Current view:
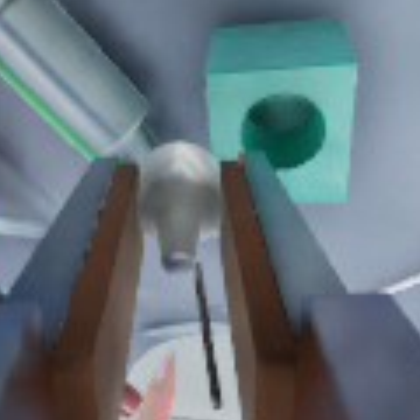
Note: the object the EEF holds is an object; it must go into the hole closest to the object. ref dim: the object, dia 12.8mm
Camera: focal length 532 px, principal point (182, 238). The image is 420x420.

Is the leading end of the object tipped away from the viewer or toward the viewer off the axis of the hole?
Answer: Toward
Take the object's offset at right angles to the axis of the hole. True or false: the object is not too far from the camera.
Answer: True
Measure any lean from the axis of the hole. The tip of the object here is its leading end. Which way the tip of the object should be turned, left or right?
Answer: It should be turned to the right.
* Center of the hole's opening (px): (282, 133)
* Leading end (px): (180, 178)
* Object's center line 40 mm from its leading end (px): (172, 401)
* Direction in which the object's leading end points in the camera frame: [0.02, -0.64, 0.77]
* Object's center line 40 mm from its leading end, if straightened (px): (132, 392)
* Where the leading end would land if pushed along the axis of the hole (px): (194, 115)
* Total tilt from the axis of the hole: 6°
